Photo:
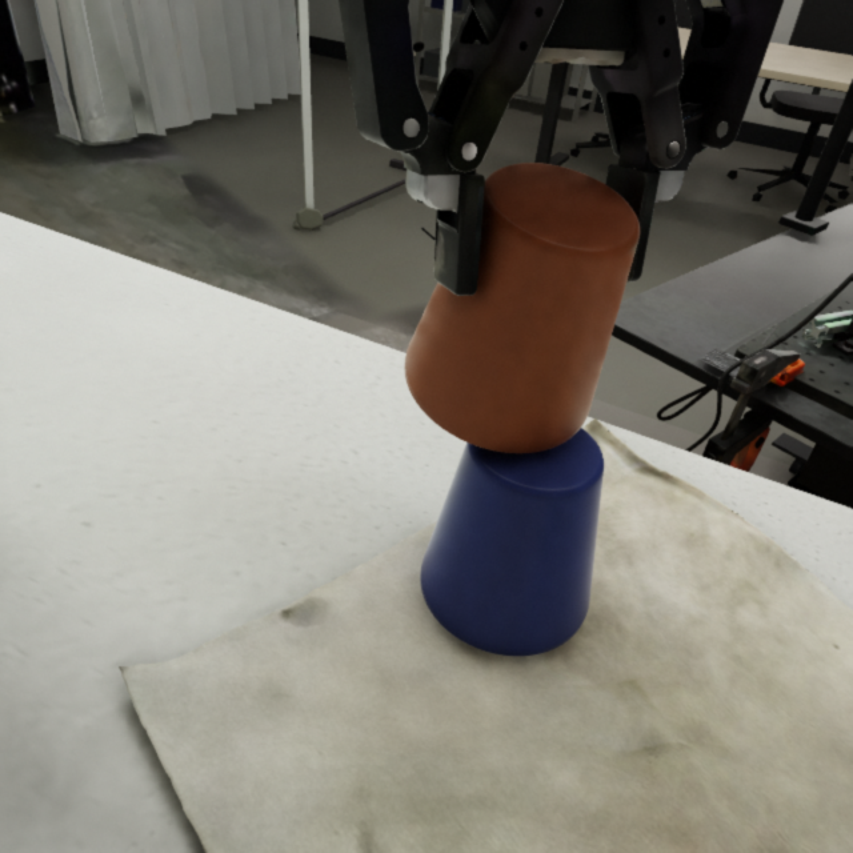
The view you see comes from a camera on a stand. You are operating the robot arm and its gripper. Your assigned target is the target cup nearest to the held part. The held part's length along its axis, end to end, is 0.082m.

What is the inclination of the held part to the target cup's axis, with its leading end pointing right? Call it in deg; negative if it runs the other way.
-8
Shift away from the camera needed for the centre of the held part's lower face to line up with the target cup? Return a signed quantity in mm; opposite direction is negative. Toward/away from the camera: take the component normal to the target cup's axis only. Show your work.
Leading end at (497, 380), target cup at (536, 446)
Gap along the axis ≈ 11.7 mm
Pushed straight on, it lands at (493, 403)
Its miss has a component of 33.4 px away from the camera
Scale that way ≈ 1.44 px/mm
Offset = 33.4 / 1.44 = 23.2 mm
=> -23.2
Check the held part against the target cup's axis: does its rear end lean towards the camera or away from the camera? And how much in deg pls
Towards, 10°
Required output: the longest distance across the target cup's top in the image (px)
135 px
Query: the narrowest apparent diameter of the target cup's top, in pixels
80 px
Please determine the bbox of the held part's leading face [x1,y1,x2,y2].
[404, 317, 588, 454]
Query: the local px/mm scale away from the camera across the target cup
1.5
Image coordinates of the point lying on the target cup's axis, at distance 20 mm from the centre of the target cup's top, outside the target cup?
(546, 404)
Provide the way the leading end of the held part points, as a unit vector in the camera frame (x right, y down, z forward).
[-0.19, 0.65, 0.74]
